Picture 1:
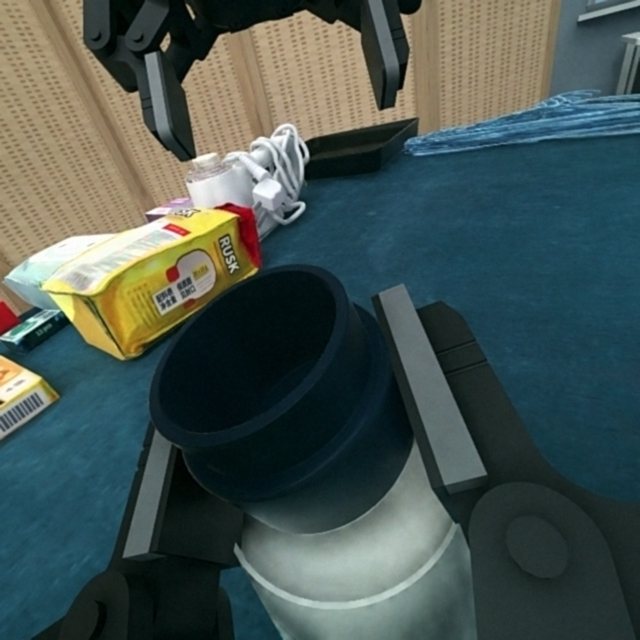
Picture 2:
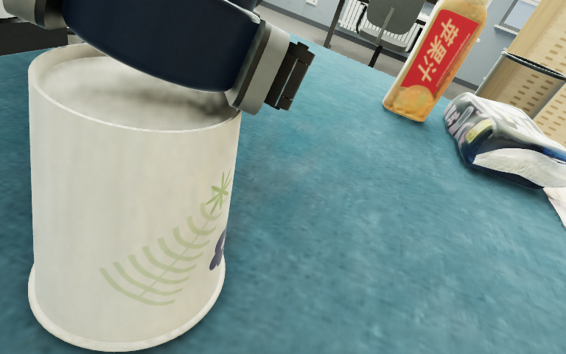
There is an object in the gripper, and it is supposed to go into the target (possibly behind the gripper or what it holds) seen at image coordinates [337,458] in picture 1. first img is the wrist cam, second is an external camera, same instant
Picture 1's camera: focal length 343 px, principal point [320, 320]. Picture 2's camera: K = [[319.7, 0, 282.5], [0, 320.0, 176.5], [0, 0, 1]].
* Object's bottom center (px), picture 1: [321, 427]
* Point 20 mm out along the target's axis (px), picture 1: [317, 398]
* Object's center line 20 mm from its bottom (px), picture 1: [276, 375]
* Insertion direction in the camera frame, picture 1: [0.22, 0.80, 0.56]
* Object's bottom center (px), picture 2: [156, 56]
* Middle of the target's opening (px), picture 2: [149, 80]
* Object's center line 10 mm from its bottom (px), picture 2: [168, 18]
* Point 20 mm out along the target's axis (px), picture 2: [153, 3]
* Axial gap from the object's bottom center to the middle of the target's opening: 8.2 mm
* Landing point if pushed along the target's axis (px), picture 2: [154, 85]
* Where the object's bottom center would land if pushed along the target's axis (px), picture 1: [329, 449]
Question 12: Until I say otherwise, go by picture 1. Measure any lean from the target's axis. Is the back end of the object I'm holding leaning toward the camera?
Yes.
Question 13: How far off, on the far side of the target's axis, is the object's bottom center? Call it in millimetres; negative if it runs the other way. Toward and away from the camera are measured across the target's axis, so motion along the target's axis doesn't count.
2.9
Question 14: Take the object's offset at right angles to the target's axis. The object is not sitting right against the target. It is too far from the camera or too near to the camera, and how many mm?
Too far from the camera, by 2.9 mm.
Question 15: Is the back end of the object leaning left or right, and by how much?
Left, 13°
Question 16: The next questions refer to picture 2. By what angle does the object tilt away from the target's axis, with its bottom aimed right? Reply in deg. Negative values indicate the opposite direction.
-13
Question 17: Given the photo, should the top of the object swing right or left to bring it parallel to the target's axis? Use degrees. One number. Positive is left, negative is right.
13
